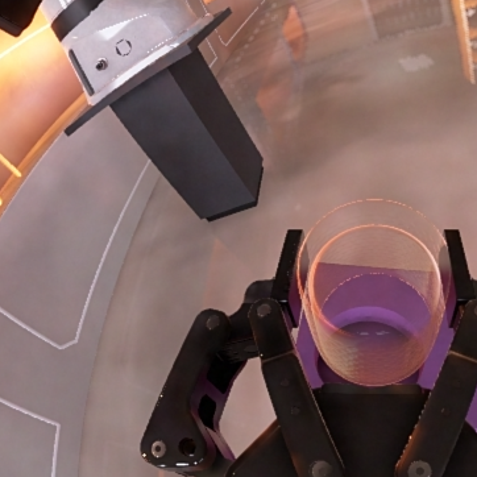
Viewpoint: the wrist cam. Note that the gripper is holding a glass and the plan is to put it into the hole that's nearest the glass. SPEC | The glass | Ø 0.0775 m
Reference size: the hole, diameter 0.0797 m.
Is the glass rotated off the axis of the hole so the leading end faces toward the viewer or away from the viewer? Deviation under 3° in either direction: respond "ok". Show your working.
Leading end at (374, 325)
50 mm back along its center line: (374, 299)
If it were straight, that would be at (380, 279)
The difference has a component of 18.3 px toward the viewer
At about 1.61 px/mm, that's 18.3 / 1.61 = 11.4 mm
Its rear end leans asin(11.4 / 50) = 13° that way, so its leading end points away from the viewer
=> away
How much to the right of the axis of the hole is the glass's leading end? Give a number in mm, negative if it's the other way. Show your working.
Leading end at (374, 325), hole at (369, 353)
Gap along the axis ≈ 35.0 mm
Pushed straight in, it lands at (372, 348)
Its miss has a component of 1.9 px to the right
Scale that way ≈ 1.39 px/mm
Offset = 1.9 / 1.39 = 1.4 mm
=> +1.4
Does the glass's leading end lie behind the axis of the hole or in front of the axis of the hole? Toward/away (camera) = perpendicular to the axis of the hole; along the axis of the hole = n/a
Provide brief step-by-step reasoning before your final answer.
Leading end at (374, 325), hole at (369, 353)
Gap along the axis ≈ 35.0 mm
Pushed straight in, it lands at (372, 348)
Its miss has a component of 4.8 px away from the viewer
Scale that way ≈ 1.25 px/mm
Offset = 4.8 / 1.25 = 3.8 mm
=> behind
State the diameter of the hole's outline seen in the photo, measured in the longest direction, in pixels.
111
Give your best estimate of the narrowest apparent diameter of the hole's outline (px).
99
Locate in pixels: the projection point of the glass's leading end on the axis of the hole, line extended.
(372, 330)
